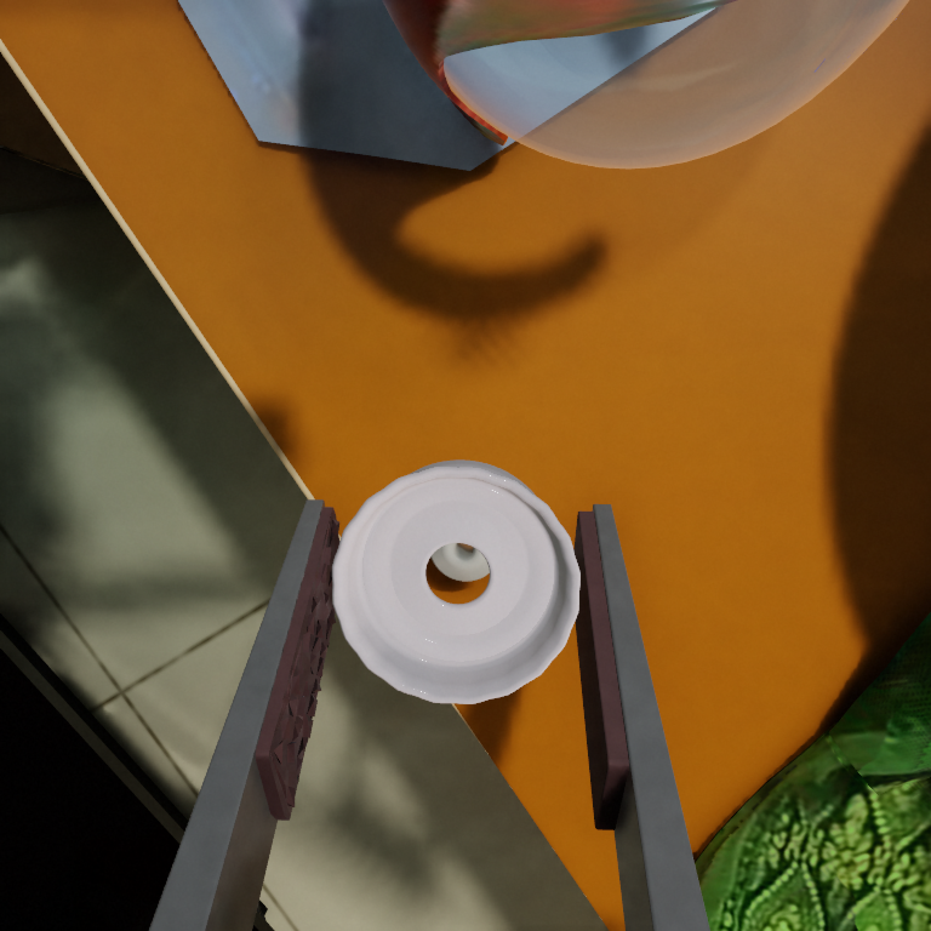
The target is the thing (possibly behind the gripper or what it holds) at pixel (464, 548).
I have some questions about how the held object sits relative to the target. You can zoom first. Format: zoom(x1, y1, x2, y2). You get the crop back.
zoom(350, 410, 640, 700)
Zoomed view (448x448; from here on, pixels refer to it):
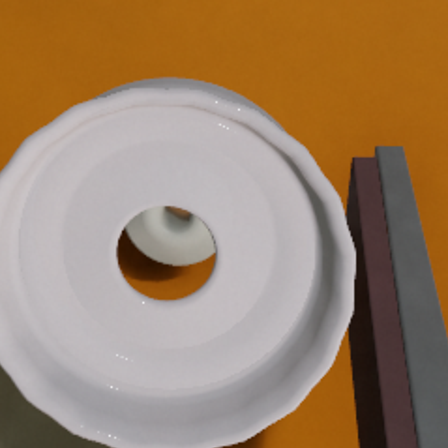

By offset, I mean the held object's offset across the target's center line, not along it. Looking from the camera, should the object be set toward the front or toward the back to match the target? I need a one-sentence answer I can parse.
It should be set toward the back.

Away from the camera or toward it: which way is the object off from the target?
toward

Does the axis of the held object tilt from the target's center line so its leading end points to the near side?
No

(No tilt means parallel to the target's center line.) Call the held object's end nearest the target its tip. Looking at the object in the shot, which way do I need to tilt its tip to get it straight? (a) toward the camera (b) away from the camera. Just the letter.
a

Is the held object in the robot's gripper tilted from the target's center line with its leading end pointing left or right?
Left

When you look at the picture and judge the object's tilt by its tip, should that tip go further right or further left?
The tip should go further right.

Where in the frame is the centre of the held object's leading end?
(170, 222)

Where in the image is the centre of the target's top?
(175, 214)

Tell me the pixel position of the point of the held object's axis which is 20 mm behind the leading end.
(163, 269)

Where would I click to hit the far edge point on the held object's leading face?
(121, 352)

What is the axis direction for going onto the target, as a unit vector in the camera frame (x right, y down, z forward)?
[0.11, -0.19, 0.97]

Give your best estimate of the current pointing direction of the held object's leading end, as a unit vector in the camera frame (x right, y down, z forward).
[0.04, -0.18, 0.98]

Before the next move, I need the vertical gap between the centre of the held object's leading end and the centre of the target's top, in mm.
10.9 mm

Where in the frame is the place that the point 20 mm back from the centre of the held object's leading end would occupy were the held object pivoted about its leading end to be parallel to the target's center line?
(152, 271)

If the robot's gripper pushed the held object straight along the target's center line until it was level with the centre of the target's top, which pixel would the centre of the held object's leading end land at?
(179, 200)

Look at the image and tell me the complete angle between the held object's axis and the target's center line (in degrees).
4 degrees
